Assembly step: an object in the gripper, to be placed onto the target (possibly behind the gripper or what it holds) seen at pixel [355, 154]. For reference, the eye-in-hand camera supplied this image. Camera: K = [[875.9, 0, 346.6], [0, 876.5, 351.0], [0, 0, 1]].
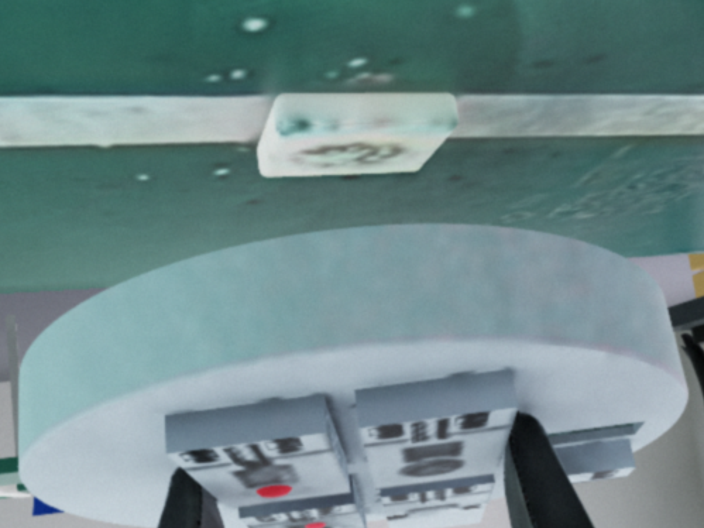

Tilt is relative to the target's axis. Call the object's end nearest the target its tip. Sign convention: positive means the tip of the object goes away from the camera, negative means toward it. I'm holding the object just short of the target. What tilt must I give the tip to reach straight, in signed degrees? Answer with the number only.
-14
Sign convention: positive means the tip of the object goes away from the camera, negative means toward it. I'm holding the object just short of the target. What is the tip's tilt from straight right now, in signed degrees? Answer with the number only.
14
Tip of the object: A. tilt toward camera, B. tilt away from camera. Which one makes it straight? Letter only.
A
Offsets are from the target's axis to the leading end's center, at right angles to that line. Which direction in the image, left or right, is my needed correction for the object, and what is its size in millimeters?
Right, 5.3 mm
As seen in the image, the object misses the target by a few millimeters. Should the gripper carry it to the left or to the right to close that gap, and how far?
To the right, 5.3 mm
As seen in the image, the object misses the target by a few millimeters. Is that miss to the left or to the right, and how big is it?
To the left, 5.3 mm
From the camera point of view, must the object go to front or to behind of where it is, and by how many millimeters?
To front, 7.6 mm
